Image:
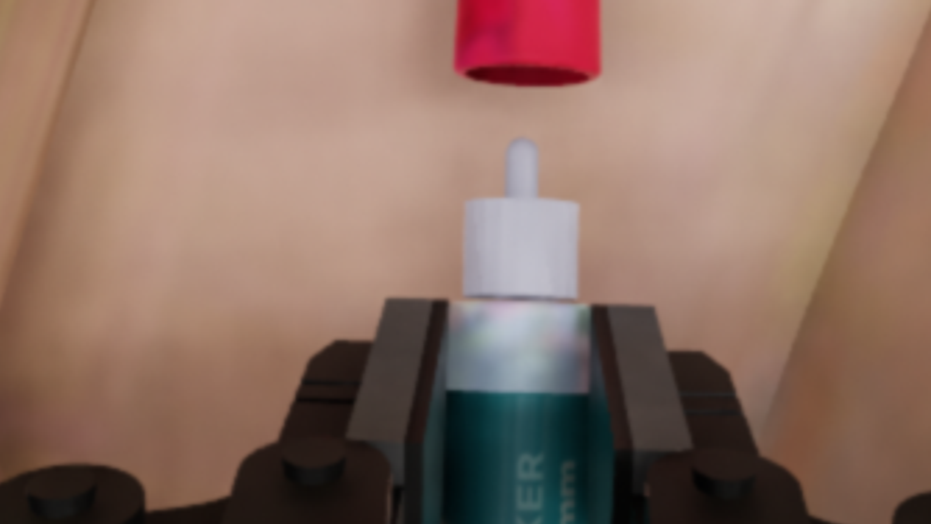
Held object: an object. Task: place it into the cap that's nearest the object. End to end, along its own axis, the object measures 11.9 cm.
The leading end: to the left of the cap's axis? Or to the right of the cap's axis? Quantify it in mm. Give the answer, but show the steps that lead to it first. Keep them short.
Leading end at (522, 137), cap at (526, 75)
Gap along the axis ≈ 6.7 mm
Pushed straight in, it lands at (524, 77)
Its miss has a component of 2.4 px to the left
Scale that way ≈ 9.12 px/mm
Offset = 2.4 / 9.12 = 0.3 mm
So: 0.3 mm left

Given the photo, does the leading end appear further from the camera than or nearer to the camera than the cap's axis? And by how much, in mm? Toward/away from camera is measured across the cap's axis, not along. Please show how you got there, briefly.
Leading end at (522, 137), cap at (526, 75)
Gap along the axis ≈ 6.7 mm
Pushed straight in, it lands at (524, 77)
Its miss has a component of 2.4 px further from the camera
Scale that way ≈ 1.43 px/mm
Offset = 2.4 / 1.43 = 1.7 mm
So: 1.7 mm further
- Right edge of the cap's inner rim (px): (590, 76)
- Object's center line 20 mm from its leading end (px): (519, 321)
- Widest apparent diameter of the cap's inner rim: 126 px
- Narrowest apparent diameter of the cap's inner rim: 20 px
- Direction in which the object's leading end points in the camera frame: [0.02, -0.99, 0.15]
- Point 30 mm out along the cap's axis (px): (519, 353)
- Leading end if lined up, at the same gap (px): (525, 135)
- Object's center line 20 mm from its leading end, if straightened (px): (518, 321)
